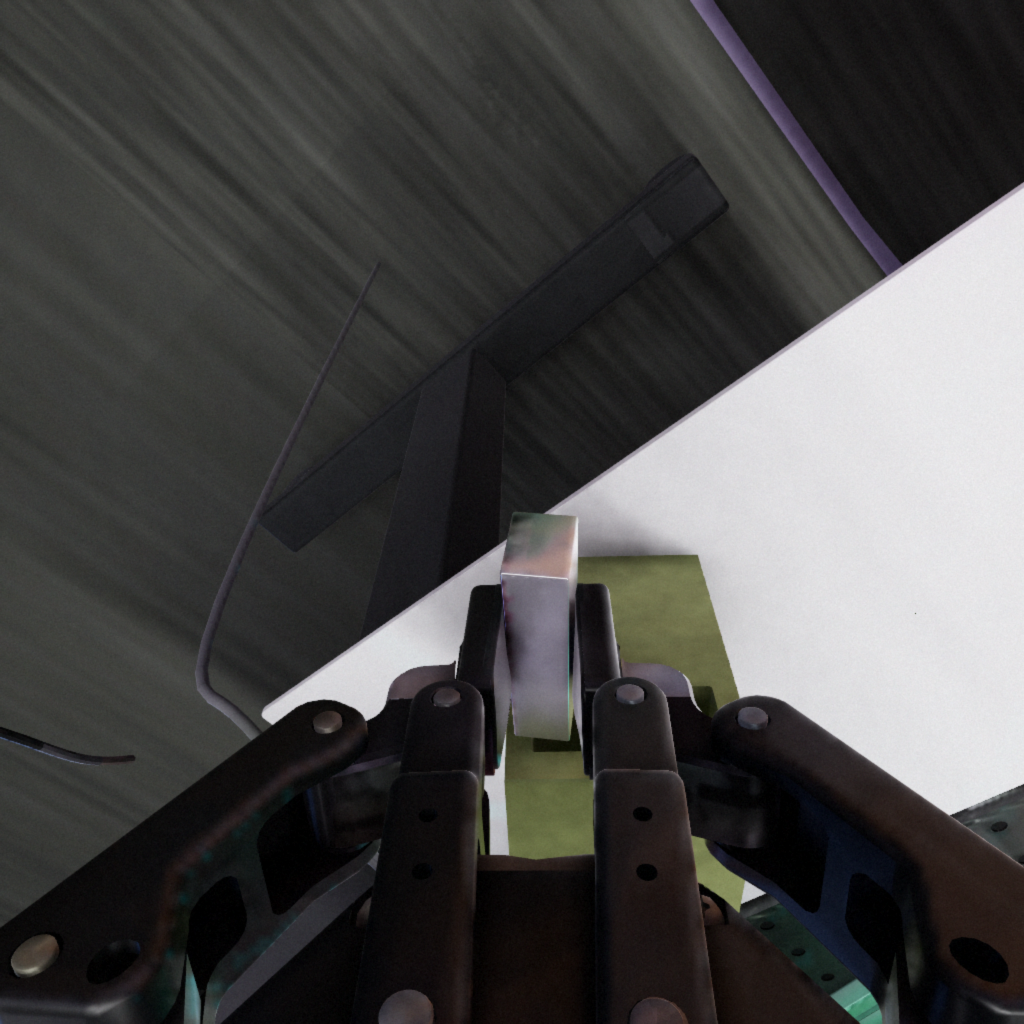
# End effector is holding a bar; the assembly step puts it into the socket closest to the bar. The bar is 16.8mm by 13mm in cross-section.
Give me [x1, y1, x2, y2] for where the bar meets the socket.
[310, 520, 690, 900]
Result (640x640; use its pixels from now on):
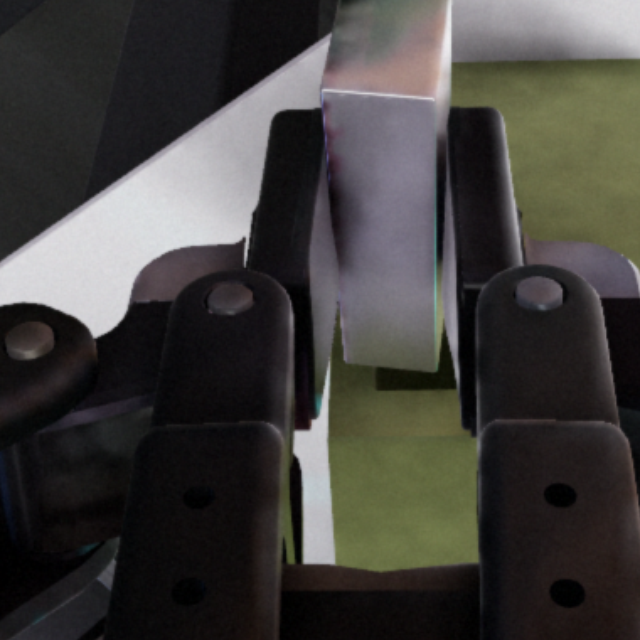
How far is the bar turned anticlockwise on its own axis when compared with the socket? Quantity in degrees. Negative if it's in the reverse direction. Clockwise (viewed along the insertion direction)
-8
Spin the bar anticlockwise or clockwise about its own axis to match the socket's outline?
Anticlockwise
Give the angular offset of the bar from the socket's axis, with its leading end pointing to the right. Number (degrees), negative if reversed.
0
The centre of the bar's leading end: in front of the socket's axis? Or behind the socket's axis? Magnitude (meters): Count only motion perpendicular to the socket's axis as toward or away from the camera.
In front, 0.0018 m
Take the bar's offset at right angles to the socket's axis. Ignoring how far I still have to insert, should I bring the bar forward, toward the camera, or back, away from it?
I should bring it back.
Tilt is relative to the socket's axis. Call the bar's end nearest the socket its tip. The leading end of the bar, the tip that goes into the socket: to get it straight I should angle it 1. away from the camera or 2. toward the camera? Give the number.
2
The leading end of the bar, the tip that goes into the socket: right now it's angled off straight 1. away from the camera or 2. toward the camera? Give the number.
1
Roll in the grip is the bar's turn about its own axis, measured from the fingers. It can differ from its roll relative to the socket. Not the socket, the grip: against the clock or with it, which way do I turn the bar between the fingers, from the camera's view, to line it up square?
against
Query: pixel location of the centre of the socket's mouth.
(430, 334)
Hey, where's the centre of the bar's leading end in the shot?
(398, 317)
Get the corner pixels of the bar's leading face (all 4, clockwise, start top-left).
(361, 262), (449, 272), (437, 375), (343, 364)
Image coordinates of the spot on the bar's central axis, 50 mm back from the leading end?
(388, 87)
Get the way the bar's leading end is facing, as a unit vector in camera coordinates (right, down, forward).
[0.05, 0.70, 0.71]
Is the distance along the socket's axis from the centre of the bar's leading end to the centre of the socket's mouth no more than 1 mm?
No
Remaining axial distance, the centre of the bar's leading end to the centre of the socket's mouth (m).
0.0052 m
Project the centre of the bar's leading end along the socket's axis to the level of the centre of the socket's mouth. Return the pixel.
(398, 343)
